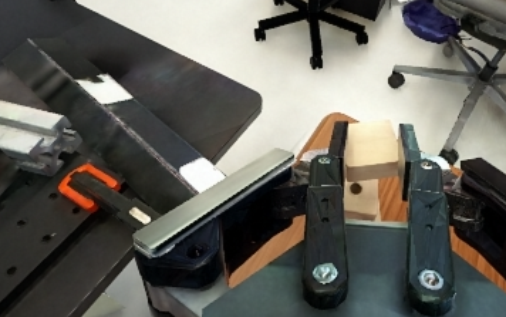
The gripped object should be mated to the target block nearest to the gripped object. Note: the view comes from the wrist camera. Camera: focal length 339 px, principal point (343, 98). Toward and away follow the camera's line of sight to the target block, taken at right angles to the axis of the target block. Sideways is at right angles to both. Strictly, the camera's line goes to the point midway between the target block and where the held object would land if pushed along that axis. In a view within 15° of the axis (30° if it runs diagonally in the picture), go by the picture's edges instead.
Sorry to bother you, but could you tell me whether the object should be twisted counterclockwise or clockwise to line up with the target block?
Clockwise
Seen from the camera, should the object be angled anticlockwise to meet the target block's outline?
No
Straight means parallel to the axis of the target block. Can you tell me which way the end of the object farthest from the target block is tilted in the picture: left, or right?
Left
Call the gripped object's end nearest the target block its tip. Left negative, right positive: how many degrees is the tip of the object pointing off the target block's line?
11.5°
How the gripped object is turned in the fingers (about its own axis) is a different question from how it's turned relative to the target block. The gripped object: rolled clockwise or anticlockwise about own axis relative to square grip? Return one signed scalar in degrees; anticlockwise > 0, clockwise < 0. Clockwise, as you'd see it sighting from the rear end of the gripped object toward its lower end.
12.4
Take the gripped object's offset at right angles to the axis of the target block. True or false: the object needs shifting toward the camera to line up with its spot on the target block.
True
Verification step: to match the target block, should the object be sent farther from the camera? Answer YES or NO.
NO
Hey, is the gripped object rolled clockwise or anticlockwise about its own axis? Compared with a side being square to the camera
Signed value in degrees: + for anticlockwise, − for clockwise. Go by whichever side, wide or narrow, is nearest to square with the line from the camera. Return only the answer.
13.8
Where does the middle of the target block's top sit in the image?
(356, 188)
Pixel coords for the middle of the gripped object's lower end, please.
(368, 157)
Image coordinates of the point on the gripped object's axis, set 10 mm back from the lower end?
(369, 146)
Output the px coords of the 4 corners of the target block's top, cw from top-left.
(335, 163), (378, 170), (378, 215), (330, 208)
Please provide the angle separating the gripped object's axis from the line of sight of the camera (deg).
36.0
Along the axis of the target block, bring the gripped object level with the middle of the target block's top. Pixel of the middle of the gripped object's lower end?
(356, 186)
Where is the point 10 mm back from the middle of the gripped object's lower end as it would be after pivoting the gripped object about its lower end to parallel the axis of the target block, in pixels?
(372, 148)
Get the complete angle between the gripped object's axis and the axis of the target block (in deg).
11.5
